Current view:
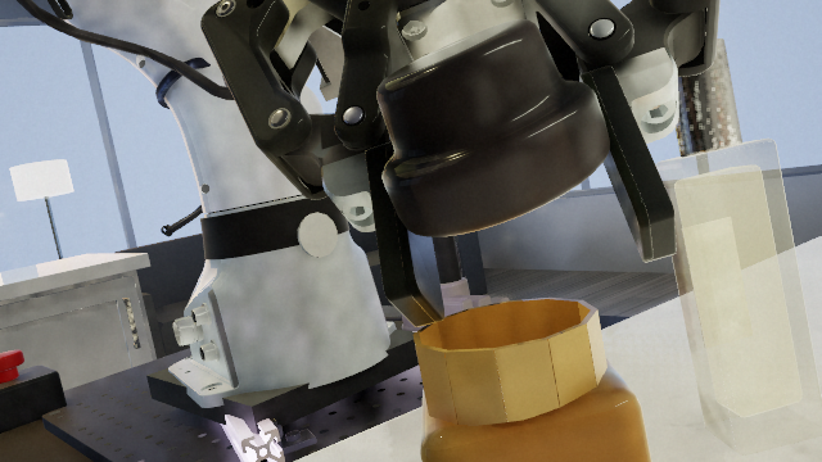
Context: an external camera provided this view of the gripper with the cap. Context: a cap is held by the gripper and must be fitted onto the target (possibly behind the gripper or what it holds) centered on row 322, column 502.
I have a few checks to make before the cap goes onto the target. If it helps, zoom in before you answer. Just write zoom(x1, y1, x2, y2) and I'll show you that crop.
zoom(320, 0, 780, 460)
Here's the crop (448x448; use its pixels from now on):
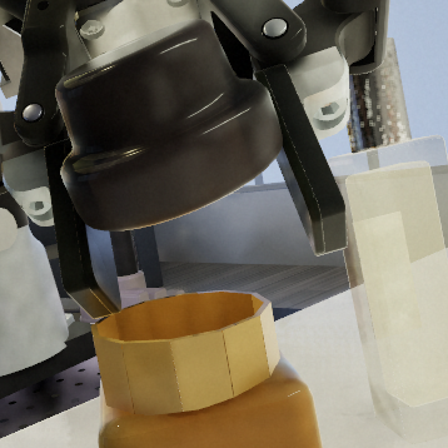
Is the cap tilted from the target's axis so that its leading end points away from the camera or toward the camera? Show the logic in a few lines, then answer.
If it were straight, the cap would be seen about 87° from end-on
It's seen about 73° from end-on
Its upper end leans 87 - 73 = 14° toward the camera, so its leading end points away from the camera
Answer: away
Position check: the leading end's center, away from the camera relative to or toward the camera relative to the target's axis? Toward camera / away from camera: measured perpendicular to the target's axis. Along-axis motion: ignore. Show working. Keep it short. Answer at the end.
Leading end at (181, 184), target at (178, 313)
Gap along the axis ≈ 27.1 mm
Pushed straight on, it lands at (203, 304)
Its miss has a component of 5.1 px away from the camera
Scale that way ≈ 1.1 px/mm
Offset = 5.1 / 1.1 = 4.6 mm
Answer: away
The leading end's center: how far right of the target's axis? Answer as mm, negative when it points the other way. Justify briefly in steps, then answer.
Leading end at (181, 184), target at (178, 313)
Gap along the axis ≈ 27.1 mm
Pushed straight on, it lands at (203, 304)
Its miss has a component of 26.6 px right
Scale that way ≈ 4.61 px/mm
Offset = 26.6 / 4.61 = 5.8 mm
Answer: 5.8
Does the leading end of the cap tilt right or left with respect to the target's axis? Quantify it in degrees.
right, 12°
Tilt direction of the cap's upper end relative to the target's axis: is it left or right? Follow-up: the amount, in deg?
left, 12°
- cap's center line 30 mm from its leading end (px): (128, 55)
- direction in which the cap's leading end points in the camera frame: [0.41, 0.86, 0.30]
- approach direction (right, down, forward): [0.19, 0.98, 0.09]
